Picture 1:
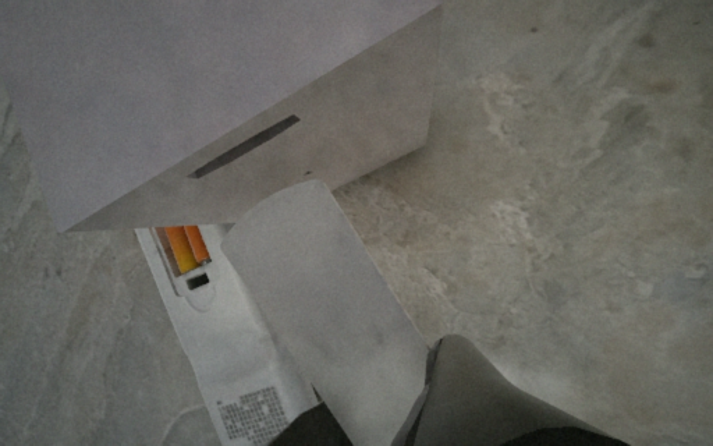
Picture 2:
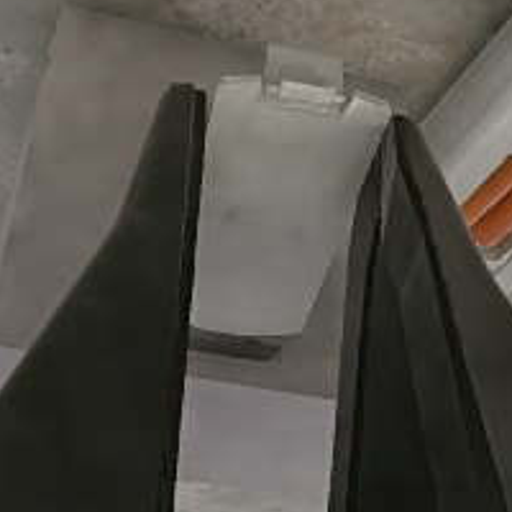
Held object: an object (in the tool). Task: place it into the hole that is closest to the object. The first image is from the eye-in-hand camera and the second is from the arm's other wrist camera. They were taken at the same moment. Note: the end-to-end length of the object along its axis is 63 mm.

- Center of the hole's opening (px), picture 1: [241, 149]
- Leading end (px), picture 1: [261, 202]
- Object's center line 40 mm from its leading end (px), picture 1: [373, 373]
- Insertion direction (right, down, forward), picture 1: [-0.39, -0.92, 0.06]
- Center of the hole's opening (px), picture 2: [215, 343]
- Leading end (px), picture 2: [230, 327]
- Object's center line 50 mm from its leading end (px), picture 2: [289, 143]
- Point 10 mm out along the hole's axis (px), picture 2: [230, 322]
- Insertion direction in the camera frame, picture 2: [-0.33, 0.61, 0.72]
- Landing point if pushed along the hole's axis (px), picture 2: [212, 351]
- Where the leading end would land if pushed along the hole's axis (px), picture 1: [238, 146]
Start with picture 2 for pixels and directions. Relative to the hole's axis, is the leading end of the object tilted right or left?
Right
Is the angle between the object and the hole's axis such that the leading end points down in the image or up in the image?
Down
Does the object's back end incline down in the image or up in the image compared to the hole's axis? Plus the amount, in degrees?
Up, 8.9°
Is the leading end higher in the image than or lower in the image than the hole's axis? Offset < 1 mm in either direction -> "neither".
Lower
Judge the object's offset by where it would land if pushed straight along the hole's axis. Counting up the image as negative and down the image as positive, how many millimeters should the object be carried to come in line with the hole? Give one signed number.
-1.6 mm
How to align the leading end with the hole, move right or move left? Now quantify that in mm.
Right, 0.5 mm
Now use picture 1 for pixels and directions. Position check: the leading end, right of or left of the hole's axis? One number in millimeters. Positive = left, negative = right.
0.4
